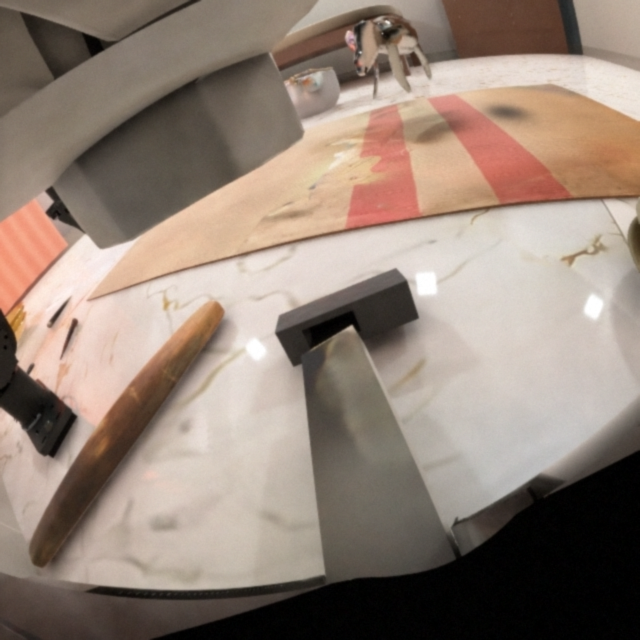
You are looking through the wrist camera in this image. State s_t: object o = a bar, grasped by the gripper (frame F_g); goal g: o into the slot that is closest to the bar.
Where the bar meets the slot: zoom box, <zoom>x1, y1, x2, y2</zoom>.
<zoom>160, 260, 460, 560</zoom>
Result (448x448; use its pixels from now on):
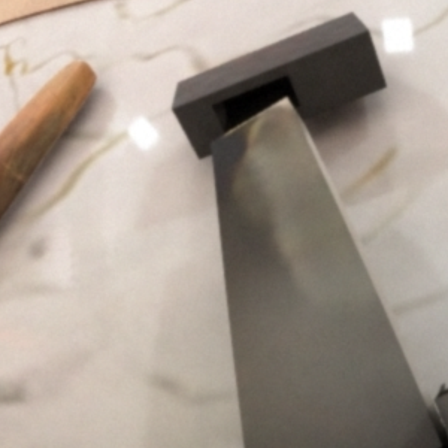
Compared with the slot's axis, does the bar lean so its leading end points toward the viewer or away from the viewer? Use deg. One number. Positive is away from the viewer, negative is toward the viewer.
1
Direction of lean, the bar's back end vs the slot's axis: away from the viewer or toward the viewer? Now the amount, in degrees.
1° toward
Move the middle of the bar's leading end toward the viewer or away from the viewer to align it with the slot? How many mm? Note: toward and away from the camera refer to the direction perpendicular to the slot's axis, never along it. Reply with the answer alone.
0.3 mm toward
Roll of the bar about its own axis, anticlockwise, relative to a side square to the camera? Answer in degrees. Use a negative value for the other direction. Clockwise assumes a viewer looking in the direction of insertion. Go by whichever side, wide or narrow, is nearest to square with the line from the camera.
17
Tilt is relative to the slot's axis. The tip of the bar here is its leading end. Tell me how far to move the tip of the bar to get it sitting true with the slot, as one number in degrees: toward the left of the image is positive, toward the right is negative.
-5°
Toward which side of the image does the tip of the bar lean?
Left
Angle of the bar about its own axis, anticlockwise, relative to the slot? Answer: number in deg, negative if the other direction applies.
9
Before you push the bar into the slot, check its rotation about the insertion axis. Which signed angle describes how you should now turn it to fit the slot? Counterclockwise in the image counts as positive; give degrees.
-9°
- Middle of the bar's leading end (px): (258, 133)
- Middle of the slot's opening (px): (256, 105)
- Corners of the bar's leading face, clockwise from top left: (210, 142), (286, 96), (304, 124), (230, 168)
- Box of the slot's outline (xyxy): [211, 75, 300, 134]
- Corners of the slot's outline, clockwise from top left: (211, 105), (287, 75), (300, 105), (226, 134)
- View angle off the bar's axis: 29°
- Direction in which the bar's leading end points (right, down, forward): [-0.10, -0.38, 0.92]
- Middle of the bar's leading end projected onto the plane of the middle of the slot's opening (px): (255, 106)
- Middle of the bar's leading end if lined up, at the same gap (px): (259, 132)
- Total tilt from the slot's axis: 5°
